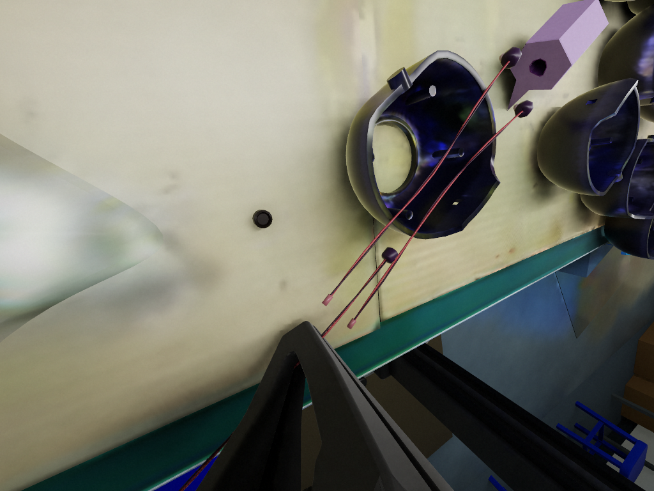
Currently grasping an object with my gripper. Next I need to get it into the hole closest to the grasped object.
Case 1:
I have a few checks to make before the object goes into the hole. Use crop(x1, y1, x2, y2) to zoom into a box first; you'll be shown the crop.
crop(240, 0, 640, 400)
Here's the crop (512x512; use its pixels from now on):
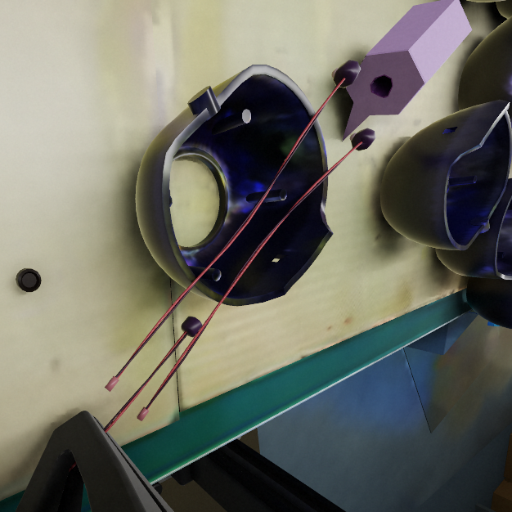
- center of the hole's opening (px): [382, 86]
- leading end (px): [197, 321]
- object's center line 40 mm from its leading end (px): [116, 413]
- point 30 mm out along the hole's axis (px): [340, 131]
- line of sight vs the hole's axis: 33°
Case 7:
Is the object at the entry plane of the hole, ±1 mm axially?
no
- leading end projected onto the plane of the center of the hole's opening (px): [389, 105]
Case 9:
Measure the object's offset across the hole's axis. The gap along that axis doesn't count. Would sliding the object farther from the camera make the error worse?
Yes
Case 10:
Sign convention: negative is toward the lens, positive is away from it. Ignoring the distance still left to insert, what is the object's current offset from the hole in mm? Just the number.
4
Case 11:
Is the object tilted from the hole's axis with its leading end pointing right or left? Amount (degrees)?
left, 1°
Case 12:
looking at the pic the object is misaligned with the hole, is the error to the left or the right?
to the right
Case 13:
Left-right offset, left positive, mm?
-7 mm
